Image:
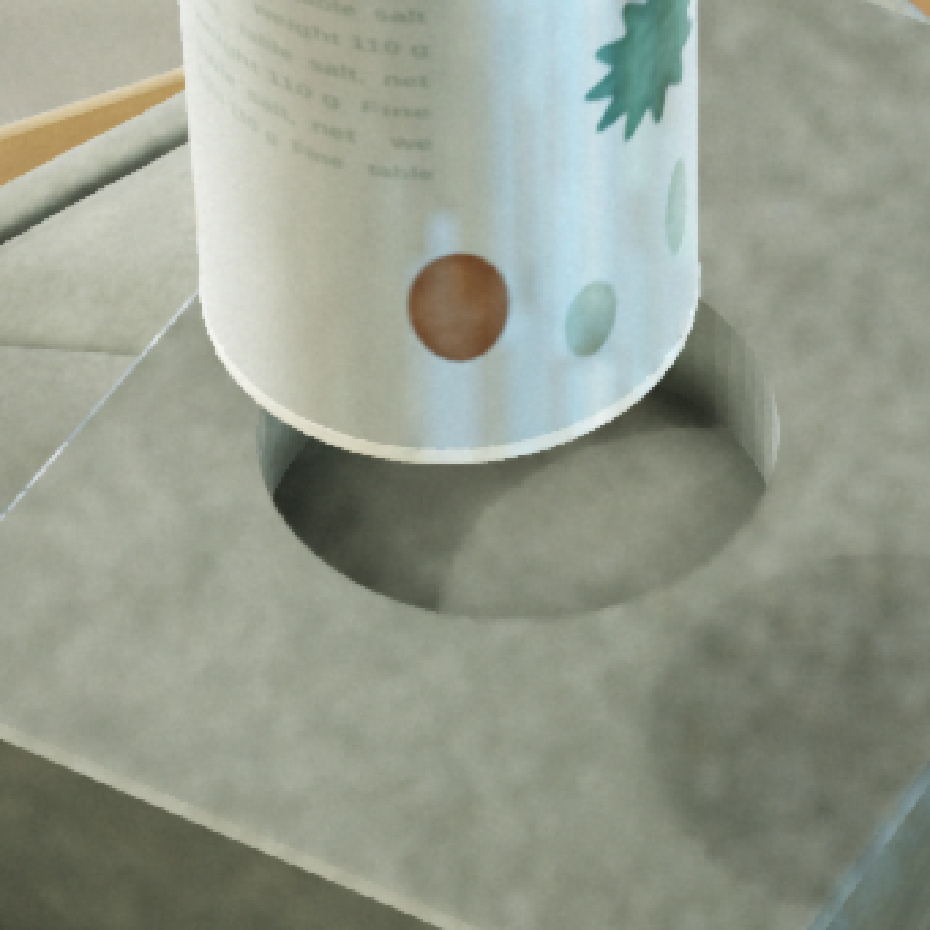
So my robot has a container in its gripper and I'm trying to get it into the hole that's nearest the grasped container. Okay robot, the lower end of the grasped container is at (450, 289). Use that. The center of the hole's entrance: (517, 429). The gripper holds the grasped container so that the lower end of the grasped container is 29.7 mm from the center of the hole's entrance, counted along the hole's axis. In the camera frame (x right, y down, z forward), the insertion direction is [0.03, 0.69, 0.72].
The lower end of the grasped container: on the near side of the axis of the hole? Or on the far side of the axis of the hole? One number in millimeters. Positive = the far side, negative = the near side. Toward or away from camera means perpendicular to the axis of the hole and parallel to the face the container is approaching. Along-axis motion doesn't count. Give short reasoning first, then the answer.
Lower end at (450, 289), hole at (517, 429)
Gap along the axis ≈ 29.7 mm
Pushed straight in, it lands at (459, 539)
Its miss has a component of 107.8 px to the near side
Scale that way ≈ 8.33 px/mm
Offset = 107.8 / 8.33 = 12.9 mm
So: -12.9

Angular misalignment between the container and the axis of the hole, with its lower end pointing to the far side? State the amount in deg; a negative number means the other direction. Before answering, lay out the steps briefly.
Lower end at (450, 289)
30 mm back along its center line: (441, 20)
If it were straight, that would be at (439, 15)
The difference has a component of 4.4 px to the near side
At about 8.46 px/mm, that's 4.4 / 8.46 = 0.5 mm
Its top leans asin(0.5 / 30) = 1° that way, so its lower end points to the far side
So: 1

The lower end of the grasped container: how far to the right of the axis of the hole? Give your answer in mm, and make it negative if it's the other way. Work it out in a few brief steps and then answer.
Lower end at (450, 289), hole at (517, 429)
Gap along the axis ≈ 29.7 mm
Pushed straight in, it lands at (459, 539)
Its miss has a component of 61.6 px left
Scale that way ≈ 11.66 px/mm
Offset = 61.6 / 11.66 = 5.3 mm
So: -5.3
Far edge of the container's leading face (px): (445, 117)
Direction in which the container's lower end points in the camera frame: [0.02, 0.68, 0.73]
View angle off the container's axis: 45 degrees
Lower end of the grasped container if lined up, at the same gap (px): (510, 179)
